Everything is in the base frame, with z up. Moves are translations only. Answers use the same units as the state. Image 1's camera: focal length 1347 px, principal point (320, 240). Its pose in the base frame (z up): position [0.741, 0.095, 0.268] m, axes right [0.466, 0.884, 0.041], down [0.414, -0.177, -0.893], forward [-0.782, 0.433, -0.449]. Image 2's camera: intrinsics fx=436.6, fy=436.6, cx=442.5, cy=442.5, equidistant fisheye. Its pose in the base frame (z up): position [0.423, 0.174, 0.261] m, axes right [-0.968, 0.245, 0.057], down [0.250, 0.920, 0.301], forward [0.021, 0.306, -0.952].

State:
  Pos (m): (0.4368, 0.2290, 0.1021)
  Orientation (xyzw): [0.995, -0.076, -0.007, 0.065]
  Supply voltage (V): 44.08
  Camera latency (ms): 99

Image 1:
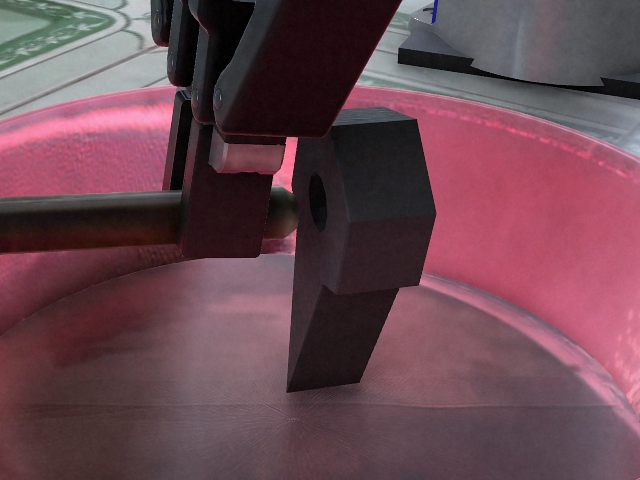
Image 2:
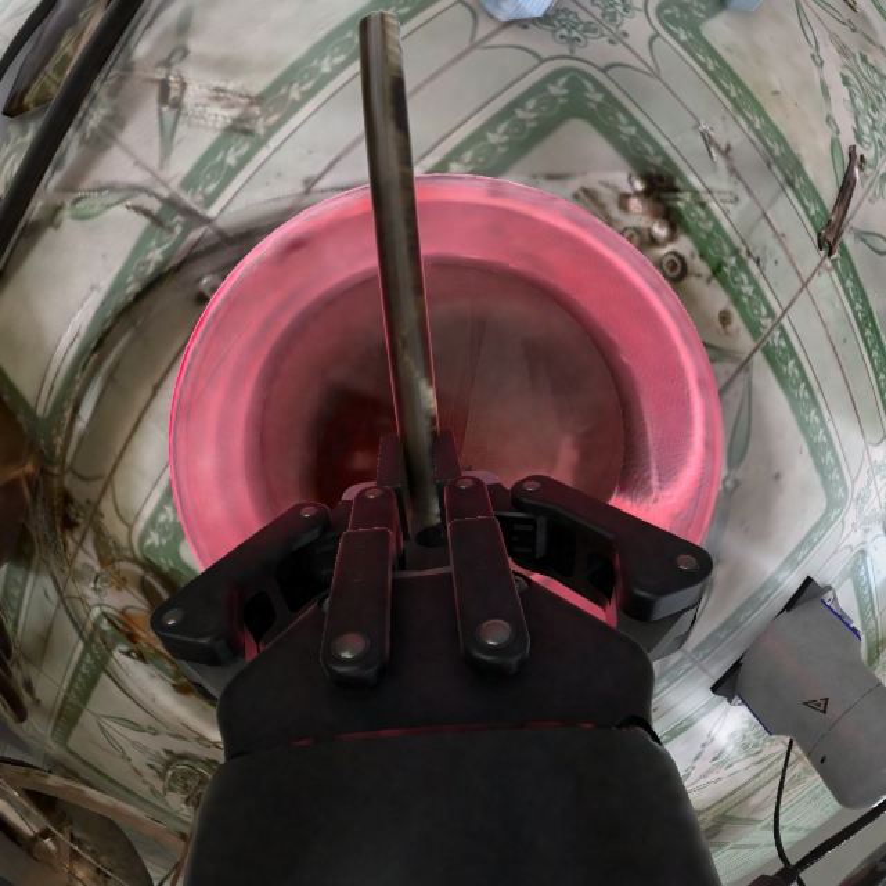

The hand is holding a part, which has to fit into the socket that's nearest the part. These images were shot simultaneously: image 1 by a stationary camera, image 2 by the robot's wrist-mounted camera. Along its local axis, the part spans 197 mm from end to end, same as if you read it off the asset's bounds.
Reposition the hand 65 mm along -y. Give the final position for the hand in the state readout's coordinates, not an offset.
(0.4368, 0.1640, 0.1021)
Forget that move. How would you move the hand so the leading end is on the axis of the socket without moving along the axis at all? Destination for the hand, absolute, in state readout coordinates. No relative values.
(0.4350, 0.2293, 0.1036)
